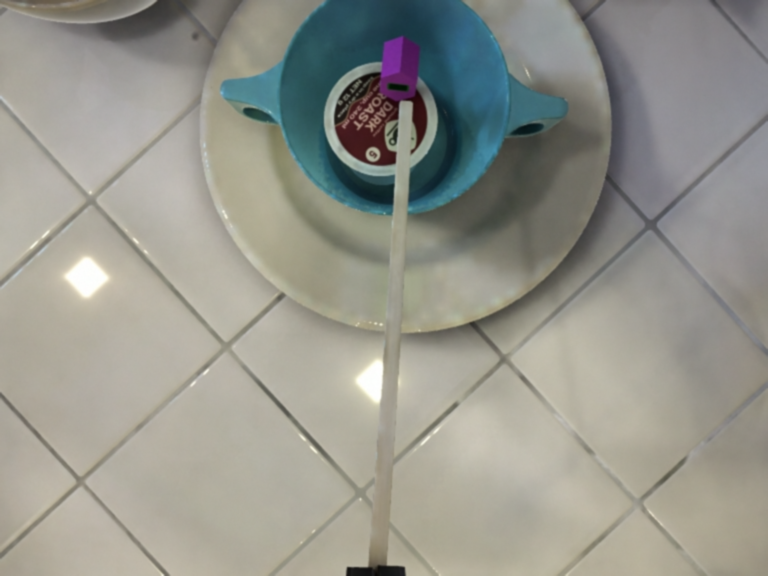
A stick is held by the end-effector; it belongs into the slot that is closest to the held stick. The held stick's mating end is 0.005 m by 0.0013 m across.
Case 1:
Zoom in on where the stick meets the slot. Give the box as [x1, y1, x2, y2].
[350, 60, 460, 170]
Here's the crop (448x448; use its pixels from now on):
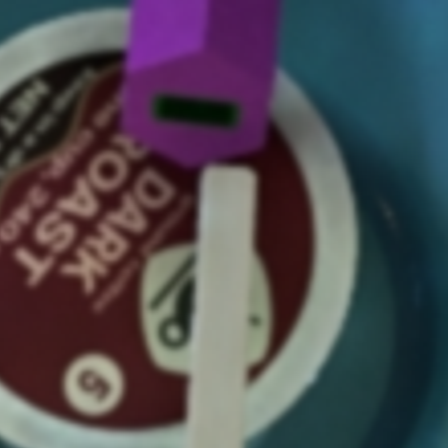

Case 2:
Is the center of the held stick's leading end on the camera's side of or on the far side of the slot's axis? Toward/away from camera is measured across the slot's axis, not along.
Far side

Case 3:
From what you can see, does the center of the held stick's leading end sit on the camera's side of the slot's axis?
No
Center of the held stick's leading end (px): (229,171)
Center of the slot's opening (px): (195,111)
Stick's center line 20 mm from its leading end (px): (216,361)
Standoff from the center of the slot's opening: 4.9 mm
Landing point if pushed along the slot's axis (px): (232,126)
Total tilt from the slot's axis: 1 degree
